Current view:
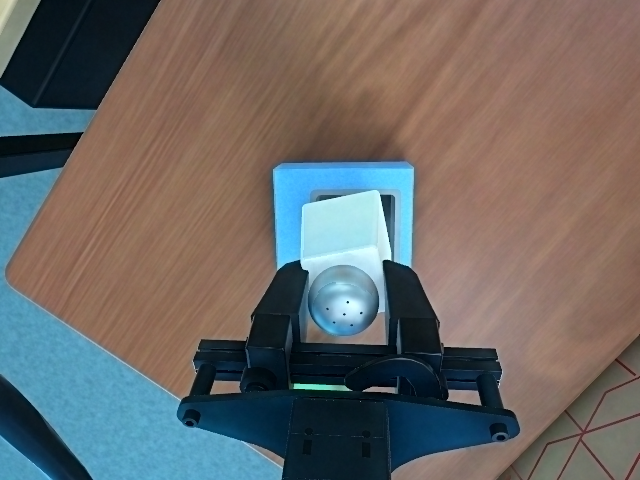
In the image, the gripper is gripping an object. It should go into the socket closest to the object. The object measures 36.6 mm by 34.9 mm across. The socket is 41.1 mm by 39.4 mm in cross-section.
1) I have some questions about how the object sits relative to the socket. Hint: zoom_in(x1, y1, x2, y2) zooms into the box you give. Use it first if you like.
zoom_in(220, 110, 480, 370)
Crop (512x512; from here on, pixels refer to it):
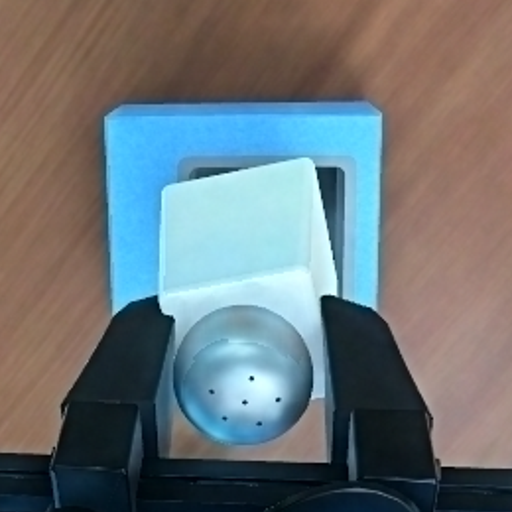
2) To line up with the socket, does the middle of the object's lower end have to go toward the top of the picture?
no
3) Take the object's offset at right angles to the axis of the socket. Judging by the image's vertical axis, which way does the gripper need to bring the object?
Down
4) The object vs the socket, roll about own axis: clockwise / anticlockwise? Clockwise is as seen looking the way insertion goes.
anticlockwise
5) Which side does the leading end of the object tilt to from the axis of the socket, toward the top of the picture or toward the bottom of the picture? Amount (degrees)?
10° up
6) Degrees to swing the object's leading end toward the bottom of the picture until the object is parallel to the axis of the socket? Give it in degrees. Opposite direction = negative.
+10
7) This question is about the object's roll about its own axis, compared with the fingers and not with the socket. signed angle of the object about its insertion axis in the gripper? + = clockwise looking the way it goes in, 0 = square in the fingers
-12°
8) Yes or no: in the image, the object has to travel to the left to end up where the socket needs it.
No
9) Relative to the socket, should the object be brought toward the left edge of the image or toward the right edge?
It should be brought toward the right edge.
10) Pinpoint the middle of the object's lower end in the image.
[250, 236]
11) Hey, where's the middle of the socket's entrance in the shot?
[266, 239]
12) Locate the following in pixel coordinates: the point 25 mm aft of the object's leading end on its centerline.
[250, 280]
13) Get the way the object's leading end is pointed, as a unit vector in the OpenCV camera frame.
[0.06, -0.41, 0.91]
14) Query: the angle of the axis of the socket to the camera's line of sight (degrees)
13
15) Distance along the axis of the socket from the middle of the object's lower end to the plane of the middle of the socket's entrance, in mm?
Unclear from nearly end-on: roughly 13 to 40 mm. A look from the side would settle it.
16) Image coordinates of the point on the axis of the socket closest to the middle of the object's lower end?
[267, 262]
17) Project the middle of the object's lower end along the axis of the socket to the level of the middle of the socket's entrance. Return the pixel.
[251, 216]
